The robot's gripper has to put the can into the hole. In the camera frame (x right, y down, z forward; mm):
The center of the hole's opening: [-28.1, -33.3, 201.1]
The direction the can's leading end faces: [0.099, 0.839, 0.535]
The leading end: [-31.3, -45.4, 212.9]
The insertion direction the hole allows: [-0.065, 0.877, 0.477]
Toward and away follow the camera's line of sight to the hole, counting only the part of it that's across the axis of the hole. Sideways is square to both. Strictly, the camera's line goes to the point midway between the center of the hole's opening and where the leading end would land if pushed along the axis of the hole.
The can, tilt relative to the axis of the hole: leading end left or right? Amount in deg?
right, 10 degrees
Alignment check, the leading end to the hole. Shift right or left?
right
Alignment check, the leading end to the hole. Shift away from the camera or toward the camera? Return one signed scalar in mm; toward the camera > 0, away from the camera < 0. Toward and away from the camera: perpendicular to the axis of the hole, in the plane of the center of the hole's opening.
+16.5
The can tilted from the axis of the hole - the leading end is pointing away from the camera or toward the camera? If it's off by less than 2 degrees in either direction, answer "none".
away
